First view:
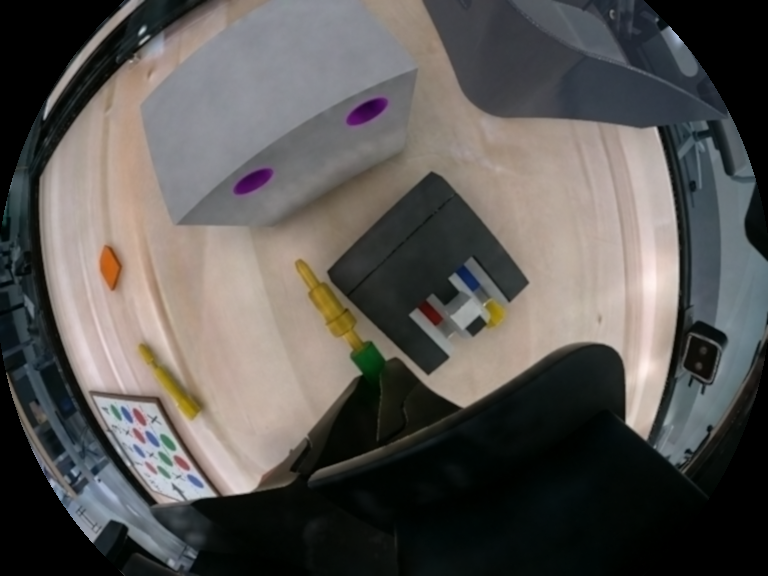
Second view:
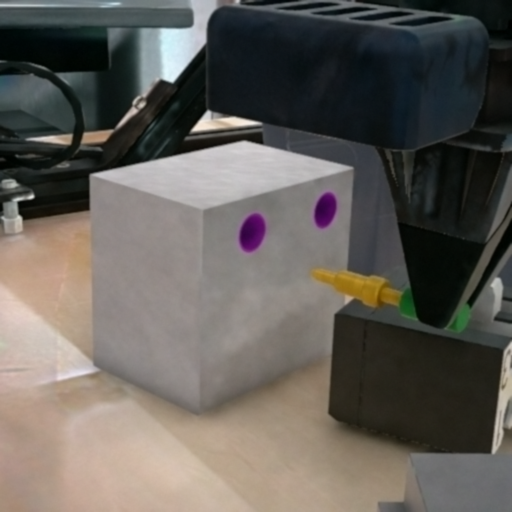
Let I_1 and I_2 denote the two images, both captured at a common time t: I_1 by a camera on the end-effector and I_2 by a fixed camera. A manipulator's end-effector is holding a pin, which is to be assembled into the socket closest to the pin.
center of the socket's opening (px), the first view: (253, 181)
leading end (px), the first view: (297, 260)
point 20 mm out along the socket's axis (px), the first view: (281, 235)
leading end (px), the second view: (311, 272)
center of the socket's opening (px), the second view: (252, 233)
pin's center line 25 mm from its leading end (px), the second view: (375, 291)
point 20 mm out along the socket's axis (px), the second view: (296, 246)
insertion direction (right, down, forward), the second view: [-0.74, -0.25, 0.63]
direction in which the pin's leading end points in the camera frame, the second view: [-0.79, -0.24, 0.56]
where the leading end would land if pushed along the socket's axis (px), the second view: (248, 251)
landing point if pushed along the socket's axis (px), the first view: (258, 187)

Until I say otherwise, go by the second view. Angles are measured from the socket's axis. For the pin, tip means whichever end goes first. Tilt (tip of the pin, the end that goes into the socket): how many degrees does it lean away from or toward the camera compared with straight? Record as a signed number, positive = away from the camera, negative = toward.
-4°

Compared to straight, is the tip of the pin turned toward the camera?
Yes

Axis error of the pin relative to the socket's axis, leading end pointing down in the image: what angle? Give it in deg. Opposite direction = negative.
1

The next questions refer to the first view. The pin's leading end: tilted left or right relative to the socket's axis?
left
